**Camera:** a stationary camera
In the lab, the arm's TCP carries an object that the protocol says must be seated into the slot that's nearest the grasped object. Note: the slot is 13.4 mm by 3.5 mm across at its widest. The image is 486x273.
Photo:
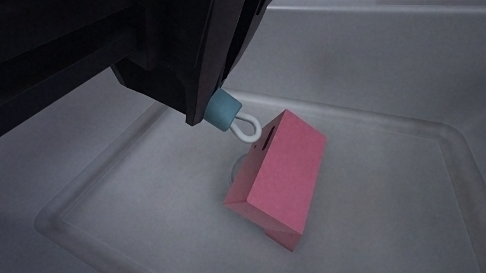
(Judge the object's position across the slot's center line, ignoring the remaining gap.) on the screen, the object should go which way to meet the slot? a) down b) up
b
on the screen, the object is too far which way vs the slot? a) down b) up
a
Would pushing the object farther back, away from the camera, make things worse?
No
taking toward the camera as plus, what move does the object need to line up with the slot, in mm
-3.6 mm
